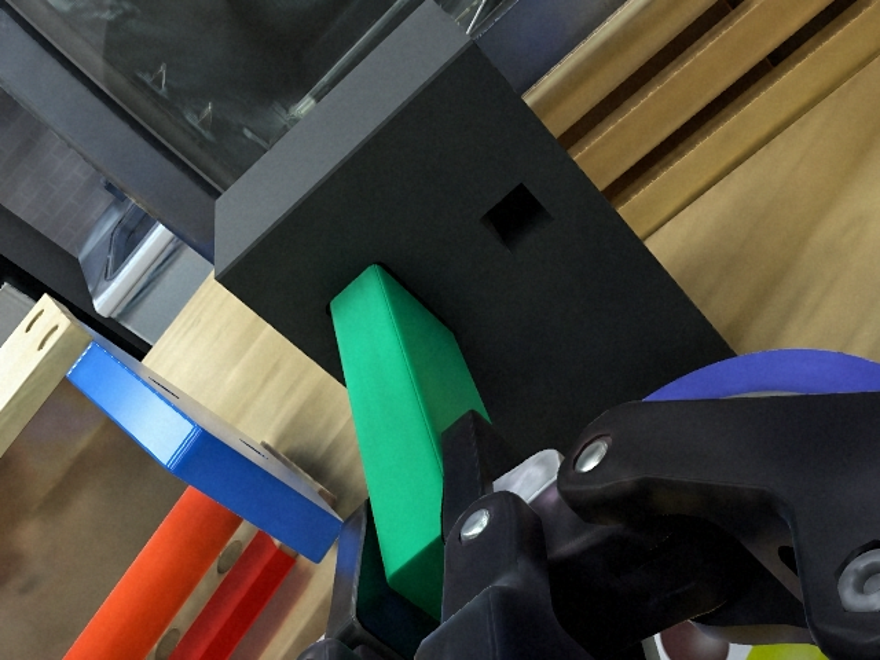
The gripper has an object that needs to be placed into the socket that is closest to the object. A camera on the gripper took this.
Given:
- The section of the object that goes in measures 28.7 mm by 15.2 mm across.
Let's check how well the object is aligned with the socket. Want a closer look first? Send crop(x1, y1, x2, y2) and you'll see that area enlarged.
crop(220, 140, 620, 540)
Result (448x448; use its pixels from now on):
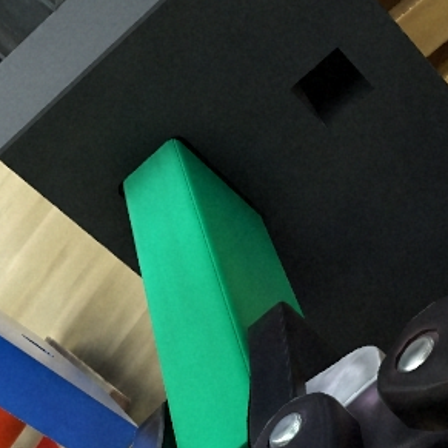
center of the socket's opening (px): (196, 207)
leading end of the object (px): (193, 202)
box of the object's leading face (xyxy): [118, 134, 265, 265]
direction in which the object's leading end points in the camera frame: [-0.19, -0.47, 0.86]
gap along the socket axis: 1 mm
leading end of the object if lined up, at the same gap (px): (197, 209)
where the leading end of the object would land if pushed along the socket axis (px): (193, 200)
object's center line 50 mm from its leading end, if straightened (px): (239, 344)
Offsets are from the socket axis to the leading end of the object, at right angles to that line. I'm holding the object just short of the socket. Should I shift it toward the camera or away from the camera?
I should shift it away from the camera.
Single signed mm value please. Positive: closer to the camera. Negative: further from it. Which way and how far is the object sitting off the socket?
2
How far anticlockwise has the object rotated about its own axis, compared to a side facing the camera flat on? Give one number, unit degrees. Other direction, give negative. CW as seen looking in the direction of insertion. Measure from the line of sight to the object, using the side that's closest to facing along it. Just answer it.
27
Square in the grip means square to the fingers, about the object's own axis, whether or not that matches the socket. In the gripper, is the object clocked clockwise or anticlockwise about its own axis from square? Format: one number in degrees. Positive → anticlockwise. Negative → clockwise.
-1
